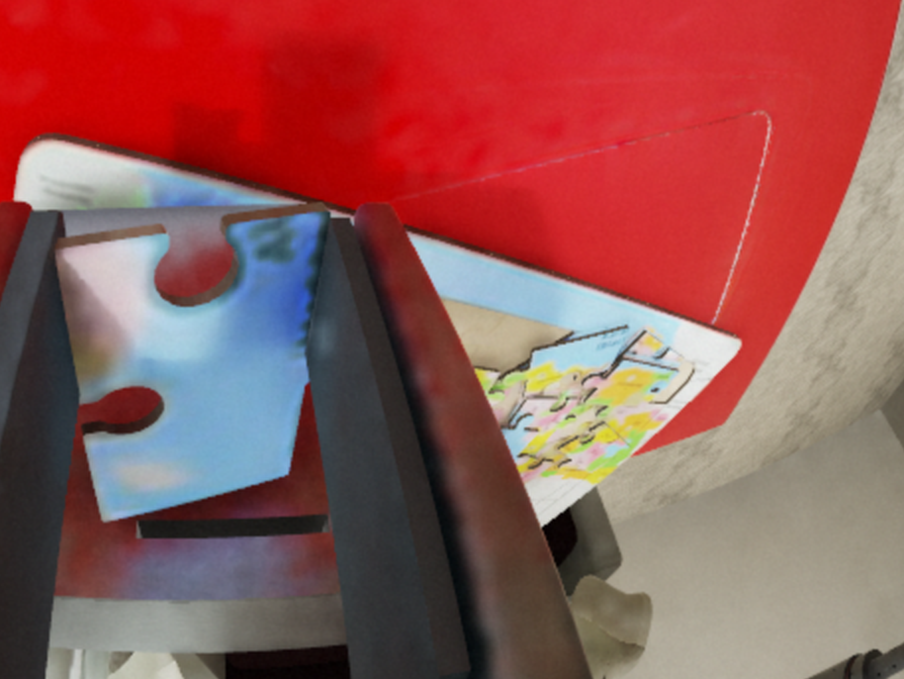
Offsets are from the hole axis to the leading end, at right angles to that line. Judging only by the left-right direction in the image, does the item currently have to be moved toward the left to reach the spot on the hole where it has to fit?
No
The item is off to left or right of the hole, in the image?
Left
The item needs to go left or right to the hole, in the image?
Right
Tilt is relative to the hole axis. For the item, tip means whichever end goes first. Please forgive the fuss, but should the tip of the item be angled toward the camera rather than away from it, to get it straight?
No
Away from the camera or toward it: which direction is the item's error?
Away from the camera.
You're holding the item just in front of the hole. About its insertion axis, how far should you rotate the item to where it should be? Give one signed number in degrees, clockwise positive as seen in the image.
+16°
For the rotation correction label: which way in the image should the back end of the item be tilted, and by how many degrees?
Left, 3°
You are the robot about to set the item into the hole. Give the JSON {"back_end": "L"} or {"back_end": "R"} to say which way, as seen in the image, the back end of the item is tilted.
{"back_end": "R"}
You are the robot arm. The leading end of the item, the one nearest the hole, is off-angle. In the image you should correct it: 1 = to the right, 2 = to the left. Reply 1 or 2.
1
